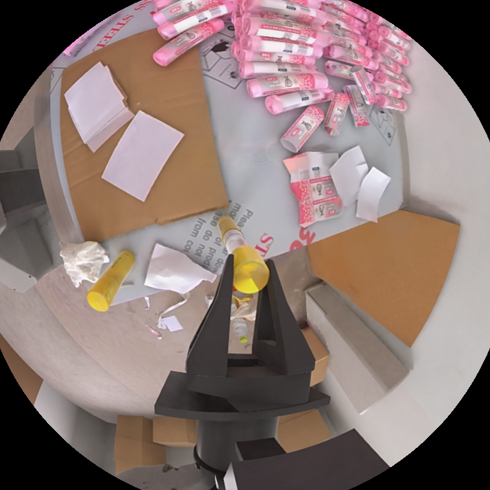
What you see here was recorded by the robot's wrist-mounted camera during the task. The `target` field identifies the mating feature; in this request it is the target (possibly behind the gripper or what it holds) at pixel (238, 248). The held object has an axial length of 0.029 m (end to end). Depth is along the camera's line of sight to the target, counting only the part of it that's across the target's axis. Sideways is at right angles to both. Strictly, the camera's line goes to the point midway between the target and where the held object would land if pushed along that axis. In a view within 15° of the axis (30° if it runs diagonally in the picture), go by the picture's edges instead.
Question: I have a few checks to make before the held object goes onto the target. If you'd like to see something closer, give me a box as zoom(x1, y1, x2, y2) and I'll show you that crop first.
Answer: zoom(190, 210, 290, 310)
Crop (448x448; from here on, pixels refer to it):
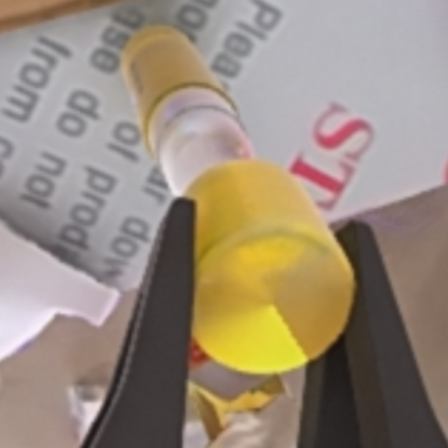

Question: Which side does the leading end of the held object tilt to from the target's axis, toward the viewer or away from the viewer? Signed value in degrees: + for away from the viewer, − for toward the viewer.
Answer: 4

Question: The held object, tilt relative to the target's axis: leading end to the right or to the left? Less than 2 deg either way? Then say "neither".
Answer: right

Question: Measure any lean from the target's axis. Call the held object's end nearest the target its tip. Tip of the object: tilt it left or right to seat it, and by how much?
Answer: Left by 3°

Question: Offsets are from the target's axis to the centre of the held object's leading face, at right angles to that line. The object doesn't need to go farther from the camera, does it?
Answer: Yes, it does.

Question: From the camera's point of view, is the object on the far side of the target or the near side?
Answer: The near side
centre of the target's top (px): [214, 173]
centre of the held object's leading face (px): [244, 226]
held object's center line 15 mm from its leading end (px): [257, 263]
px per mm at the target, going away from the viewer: 4.1
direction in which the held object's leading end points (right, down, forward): [-0.15, -0.32, 0.94]
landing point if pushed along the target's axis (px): [209, 158]
